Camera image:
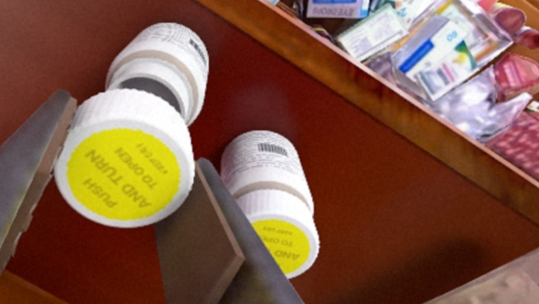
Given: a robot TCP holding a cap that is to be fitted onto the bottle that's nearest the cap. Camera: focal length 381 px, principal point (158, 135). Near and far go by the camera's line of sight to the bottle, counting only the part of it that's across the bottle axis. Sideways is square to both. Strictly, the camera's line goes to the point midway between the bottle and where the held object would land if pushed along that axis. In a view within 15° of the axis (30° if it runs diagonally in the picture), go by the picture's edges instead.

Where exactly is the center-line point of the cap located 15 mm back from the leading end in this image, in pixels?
(123, 177)
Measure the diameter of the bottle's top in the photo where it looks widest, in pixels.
86 px
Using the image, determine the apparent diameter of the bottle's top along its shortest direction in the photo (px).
76 px
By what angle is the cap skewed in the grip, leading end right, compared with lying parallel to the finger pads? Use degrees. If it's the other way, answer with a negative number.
0
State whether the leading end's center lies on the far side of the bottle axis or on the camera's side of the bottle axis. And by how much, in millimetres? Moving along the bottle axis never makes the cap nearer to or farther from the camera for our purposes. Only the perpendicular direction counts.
camera's side, 1.9 mm
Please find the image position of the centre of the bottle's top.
(142, 114)
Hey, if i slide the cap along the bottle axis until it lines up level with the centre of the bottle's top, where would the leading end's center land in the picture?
(145, 110)
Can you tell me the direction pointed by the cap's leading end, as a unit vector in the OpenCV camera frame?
[-0.01, -0.51, 0.86]
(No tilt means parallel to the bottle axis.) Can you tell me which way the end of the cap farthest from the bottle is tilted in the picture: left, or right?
Right
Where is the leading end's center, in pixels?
(127, 147)
